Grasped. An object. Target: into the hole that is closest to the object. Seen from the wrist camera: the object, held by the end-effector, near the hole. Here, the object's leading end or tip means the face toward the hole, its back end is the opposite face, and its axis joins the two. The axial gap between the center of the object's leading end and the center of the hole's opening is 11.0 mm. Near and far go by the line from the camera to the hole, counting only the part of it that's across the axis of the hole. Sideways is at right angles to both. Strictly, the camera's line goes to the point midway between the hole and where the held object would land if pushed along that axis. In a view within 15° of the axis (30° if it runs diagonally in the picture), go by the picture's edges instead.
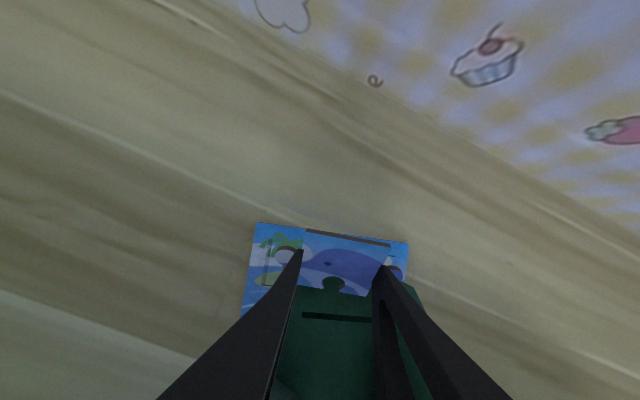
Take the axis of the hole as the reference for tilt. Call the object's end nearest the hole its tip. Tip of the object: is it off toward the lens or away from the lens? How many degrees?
Away from the lens, 4°
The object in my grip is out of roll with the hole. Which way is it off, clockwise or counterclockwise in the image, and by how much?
Clockwise, by 6°.
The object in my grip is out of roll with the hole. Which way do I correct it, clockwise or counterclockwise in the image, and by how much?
Counterclockwise, by 6°.
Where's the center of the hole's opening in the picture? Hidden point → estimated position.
(360, 319)
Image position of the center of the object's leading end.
(330, 288)
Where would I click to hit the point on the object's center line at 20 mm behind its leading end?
(339, 265)
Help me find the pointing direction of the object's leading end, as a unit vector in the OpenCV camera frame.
[-0.18, 0.81, 0.55]
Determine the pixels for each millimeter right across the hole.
1.9
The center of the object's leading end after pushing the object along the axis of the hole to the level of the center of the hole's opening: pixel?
(326, 300)
